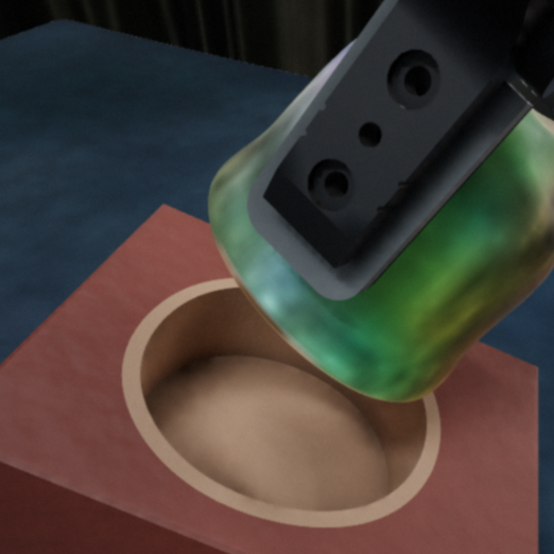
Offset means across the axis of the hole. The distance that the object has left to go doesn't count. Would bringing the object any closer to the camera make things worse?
No

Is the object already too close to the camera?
No

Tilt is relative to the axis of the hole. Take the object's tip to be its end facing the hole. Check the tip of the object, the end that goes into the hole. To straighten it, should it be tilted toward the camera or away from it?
Away from it

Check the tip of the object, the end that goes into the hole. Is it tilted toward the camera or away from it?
Toward the camera

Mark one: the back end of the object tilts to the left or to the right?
right
